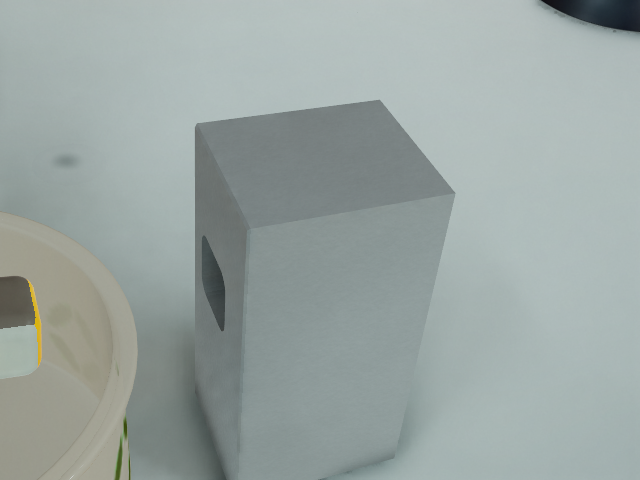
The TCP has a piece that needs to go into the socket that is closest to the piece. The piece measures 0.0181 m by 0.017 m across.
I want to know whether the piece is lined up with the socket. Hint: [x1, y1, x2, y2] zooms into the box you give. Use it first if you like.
[0, 110, 330, 440]
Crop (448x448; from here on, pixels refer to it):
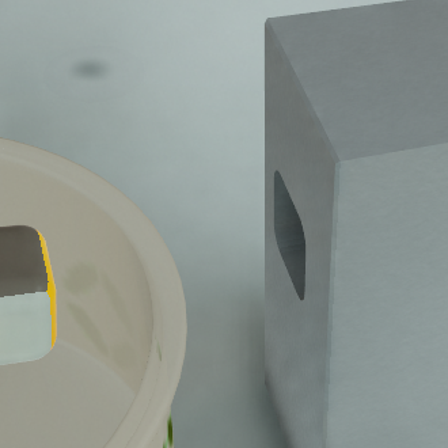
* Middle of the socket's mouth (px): [289, 235]
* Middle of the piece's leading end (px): [51, 288]
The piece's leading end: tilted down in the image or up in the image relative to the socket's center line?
Down
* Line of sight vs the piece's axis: 85°
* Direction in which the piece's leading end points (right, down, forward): [0.91, -0.09, 0.40]
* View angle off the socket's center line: 78°
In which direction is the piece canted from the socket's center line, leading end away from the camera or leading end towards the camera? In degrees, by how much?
4° away
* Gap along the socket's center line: 40 mm
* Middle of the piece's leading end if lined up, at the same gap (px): [49, 281]
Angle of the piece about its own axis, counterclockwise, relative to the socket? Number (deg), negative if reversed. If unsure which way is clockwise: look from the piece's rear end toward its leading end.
0
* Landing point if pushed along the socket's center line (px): [293, 241]
